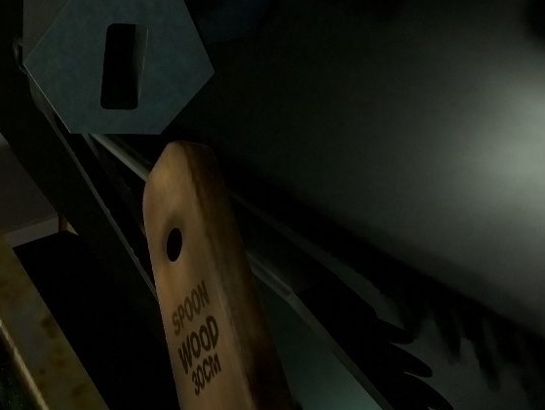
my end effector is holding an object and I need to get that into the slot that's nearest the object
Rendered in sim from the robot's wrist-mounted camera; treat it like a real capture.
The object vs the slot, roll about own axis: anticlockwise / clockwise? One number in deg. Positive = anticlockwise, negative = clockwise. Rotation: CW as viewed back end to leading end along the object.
-15.2

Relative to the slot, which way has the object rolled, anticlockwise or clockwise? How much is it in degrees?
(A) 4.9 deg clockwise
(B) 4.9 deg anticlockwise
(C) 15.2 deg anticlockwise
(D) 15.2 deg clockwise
D

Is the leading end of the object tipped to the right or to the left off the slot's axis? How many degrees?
left, 0.2 deg

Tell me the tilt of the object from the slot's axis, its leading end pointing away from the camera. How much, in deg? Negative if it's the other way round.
-7.3

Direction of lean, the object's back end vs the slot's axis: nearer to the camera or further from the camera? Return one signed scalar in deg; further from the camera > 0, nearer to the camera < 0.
7.3

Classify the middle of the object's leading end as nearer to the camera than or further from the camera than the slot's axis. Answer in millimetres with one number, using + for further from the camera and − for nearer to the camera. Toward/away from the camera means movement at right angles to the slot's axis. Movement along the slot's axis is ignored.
4.4

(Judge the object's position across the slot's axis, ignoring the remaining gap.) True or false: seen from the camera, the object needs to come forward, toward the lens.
True
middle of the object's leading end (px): (171, 159)
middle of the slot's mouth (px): (123, 68)
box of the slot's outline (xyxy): [99, 22, 149, 110]
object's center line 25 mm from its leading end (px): (196, 261)
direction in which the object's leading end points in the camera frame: [-0.23, -0.72, 0.65]
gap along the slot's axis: 29.9 mm
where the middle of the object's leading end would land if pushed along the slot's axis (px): (151, 79)
